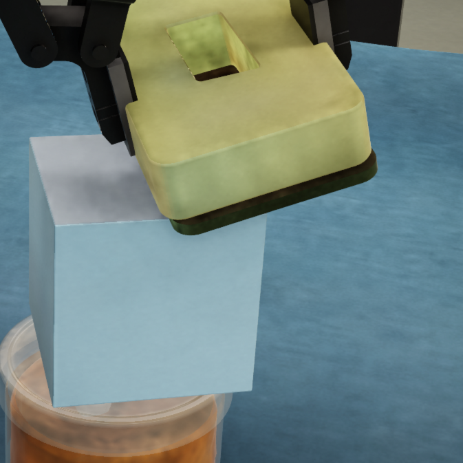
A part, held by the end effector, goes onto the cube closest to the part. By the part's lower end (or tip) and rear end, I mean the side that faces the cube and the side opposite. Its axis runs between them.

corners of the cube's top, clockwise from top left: [27, 136], [217, 128], [269, 213], [53, 225]
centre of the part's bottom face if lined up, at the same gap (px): [144, 125]
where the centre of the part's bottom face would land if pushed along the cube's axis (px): [229, 167]
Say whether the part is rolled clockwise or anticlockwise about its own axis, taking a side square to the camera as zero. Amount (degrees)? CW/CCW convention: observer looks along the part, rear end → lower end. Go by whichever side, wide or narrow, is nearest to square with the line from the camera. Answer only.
10° anticlockwise
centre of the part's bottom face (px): [232, 120]
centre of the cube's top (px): [142, 173]
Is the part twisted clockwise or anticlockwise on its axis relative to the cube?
anticlockwise
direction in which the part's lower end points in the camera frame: [0.18, 0.77, 0.62]
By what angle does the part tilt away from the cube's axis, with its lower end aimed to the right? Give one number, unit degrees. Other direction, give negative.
13
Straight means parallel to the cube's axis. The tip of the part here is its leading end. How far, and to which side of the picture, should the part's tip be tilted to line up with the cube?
13° to the left
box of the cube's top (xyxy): [27, 128, 269, 225]
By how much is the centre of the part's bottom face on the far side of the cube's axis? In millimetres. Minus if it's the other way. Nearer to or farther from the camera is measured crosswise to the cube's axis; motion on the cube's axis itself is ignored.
9
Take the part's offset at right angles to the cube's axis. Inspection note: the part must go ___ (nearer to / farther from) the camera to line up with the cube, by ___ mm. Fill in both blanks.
Nearer to, 9 mm
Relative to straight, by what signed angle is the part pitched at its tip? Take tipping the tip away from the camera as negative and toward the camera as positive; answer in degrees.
-13°
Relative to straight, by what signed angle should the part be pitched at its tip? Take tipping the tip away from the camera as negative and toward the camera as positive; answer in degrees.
+13°
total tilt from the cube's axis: 19°
